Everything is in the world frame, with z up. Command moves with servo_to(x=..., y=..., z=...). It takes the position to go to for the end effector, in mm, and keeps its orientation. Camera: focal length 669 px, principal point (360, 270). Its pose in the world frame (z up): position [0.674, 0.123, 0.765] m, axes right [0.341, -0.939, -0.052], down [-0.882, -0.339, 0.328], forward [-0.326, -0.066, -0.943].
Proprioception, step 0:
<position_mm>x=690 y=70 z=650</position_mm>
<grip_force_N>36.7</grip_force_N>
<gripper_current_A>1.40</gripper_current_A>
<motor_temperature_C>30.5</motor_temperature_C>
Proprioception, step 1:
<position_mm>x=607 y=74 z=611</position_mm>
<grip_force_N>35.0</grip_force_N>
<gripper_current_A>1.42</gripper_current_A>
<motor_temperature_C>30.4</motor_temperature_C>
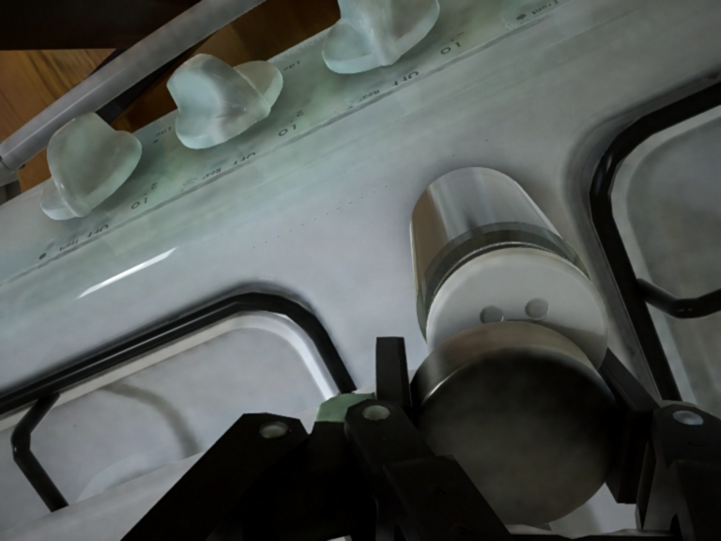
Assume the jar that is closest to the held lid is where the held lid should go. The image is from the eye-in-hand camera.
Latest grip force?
35.0 N
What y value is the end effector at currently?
74 mm
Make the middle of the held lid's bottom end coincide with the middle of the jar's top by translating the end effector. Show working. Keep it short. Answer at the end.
Now at x=607 y=74 z=611
Move by x=16 y=3 z=-2
x: 607 + 16 = 623
y: 74 + 3 = 77
z: 611 - 2 = 609
=> servo_to(x=623, y=77, z=609)
